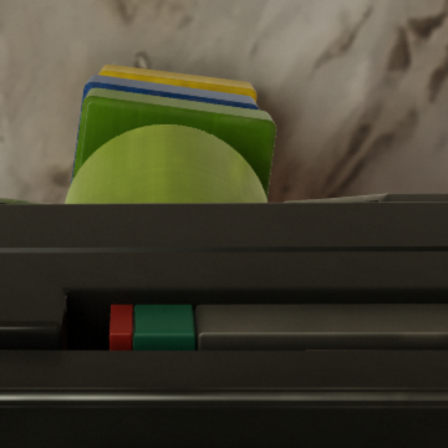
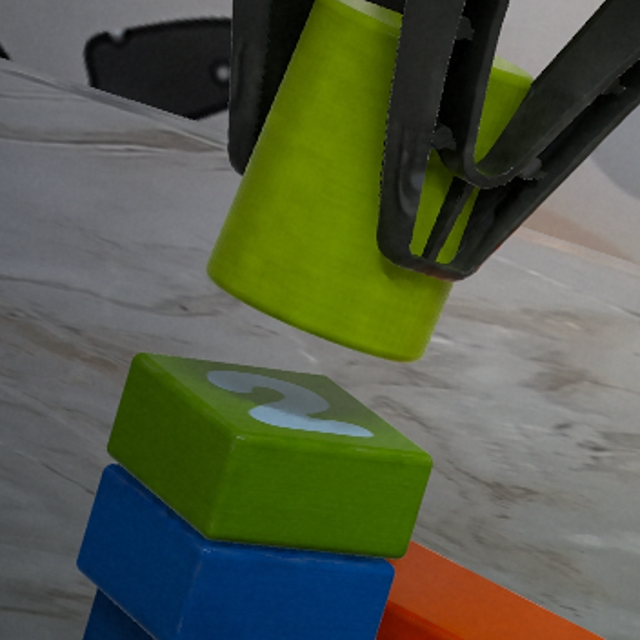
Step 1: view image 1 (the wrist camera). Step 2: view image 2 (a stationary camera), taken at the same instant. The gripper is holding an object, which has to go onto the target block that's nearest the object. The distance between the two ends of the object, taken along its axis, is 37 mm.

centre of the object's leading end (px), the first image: (166, 221)
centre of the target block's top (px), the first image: (167, 205)
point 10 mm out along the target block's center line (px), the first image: (167, 218)
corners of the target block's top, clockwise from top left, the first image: (82, 95), (276, 119), (252, 316), (59, 290)
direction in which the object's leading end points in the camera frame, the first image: [0.04, -0.15, 0.99]
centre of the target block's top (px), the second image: (284, 402)
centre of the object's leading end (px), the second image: (311, 319)
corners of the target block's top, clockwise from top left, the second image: (129, 348), (328, 372), (440, 457), (238, 433)
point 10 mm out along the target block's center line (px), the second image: (307, 325)
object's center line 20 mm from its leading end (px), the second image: (374, 167)
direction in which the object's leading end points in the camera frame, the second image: [-0.39, 0.92, 0.10]
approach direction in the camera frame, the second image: [-0.29, 0.93, 0.21]
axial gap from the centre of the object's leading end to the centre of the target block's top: 10.9 mm
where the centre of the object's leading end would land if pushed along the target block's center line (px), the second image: (286, 402)
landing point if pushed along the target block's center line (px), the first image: (166, 206)

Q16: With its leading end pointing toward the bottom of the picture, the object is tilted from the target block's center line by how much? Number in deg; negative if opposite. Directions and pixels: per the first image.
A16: -9

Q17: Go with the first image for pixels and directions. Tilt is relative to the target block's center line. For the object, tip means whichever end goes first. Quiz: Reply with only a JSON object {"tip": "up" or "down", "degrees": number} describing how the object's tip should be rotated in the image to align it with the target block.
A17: {"tip": "down", "degrees": 9}

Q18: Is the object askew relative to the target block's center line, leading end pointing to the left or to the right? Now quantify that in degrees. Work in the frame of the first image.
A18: left, 1 deg

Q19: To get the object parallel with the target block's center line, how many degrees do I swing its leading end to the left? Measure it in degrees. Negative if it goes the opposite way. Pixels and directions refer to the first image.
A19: -1

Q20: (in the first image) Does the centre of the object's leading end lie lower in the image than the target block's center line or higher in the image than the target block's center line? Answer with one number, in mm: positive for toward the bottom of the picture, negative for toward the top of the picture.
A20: 0.2

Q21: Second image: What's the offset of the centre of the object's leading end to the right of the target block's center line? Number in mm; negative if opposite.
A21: 0.2

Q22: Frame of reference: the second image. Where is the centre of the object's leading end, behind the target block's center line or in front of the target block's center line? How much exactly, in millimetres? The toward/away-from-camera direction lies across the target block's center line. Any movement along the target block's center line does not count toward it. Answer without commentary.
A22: 0.0 mm
